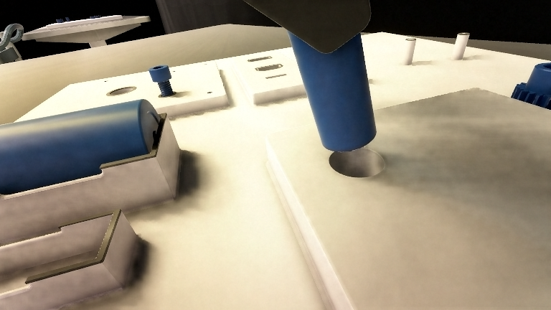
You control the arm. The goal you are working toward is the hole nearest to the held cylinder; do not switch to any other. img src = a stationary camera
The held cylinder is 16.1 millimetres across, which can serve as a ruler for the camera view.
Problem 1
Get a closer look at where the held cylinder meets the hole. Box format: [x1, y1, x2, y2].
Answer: [220, 0, 450, 230]
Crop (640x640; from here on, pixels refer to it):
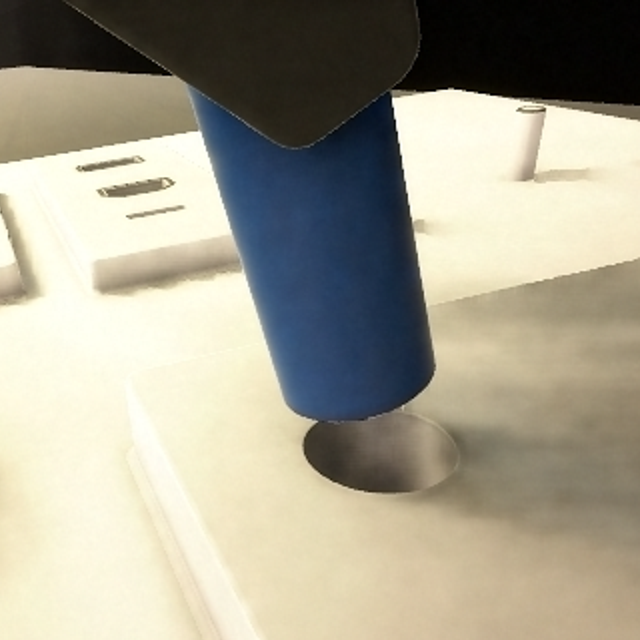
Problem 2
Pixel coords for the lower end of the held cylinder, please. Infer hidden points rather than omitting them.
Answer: [356, 380]
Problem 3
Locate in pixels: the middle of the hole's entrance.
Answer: [378, 446]
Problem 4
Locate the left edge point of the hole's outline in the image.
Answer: [303, 440]
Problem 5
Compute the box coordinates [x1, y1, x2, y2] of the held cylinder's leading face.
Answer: [283, 340, 436, 425]
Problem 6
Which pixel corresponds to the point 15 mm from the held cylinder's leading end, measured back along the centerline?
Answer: [326, 254]
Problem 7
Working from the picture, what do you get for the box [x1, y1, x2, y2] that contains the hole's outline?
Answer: [303, 407, 457, 492]
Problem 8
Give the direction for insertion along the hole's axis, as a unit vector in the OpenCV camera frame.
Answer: [0.10, 0.83, 0.55]
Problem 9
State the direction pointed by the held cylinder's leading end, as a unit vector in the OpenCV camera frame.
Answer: [0.35, 0.78, 0.52]
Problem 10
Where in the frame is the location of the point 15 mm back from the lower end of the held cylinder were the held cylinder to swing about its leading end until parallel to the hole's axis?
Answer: [365, 245]
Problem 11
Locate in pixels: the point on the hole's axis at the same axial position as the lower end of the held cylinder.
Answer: [384, 378]
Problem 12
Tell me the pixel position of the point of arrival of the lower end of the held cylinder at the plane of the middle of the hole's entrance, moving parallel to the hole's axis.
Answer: [352, 448]
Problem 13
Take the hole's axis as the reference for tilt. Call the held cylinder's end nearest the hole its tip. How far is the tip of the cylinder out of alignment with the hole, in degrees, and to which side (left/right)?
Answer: 14 degrees, right
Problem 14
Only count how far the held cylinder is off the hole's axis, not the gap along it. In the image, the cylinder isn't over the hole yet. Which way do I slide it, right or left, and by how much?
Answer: Right, 2.9 mm
